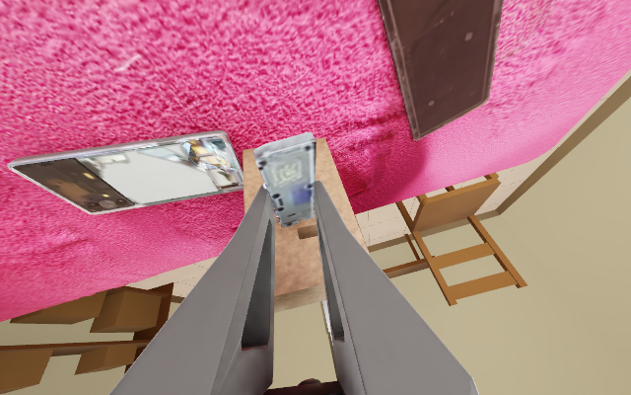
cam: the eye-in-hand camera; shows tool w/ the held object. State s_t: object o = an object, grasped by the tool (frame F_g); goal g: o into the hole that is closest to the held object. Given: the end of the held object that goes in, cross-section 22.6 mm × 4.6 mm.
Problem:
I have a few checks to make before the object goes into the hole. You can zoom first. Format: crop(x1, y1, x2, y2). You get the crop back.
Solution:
crop(190, 120, 380, 310)
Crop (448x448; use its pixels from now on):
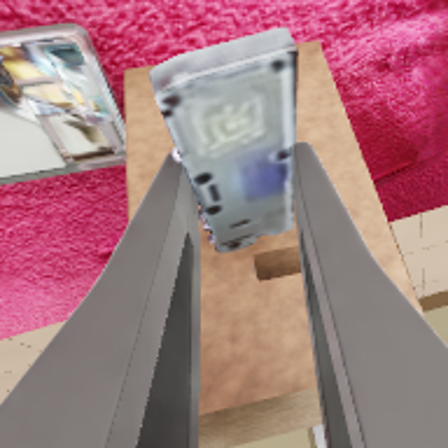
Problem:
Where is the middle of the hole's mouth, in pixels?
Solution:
(296, 259)
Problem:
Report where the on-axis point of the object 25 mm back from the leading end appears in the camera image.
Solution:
(245, 191)
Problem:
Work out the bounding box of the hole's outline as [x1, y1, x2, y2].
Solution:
[248, 237, 345, 283]
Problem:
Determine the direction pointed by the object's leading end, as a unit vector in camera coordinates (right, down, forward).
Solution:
[0.00, 0.49, 0.87]
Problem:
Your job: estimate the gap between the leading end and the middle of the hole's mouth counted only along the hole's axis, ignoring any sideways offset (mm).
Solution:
17 mm
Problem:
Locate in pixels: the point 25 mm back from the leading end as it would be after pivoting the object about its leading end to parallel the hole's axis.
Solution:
(245, 181)
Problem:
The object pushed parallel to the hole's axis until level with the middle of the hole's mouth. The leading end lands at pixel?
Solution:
(258, 265)
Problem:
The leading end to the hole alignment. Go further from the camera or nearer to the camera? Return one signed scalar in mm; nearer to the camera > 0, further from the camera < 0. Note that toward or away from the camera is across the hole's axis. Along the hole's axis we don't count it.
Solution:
-1
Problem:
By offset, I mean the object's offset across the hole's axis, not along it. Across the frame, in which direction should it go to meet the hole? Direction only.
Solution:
right
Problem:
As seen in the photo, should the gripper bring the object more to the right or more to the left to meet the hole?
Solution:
It should bring it more to the right.
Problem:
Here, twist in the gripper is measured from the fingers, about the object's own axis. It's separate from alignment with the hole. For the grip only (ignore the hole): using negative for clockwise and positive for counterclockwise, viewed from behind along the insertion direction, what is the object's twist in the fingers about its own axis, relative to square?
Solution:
15.1°
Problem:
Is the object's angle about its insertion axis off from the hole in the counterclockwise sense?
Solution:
Yes.
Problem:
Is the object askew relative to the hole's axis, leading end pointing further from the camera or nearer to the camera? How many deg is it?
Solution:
further, 6.0°
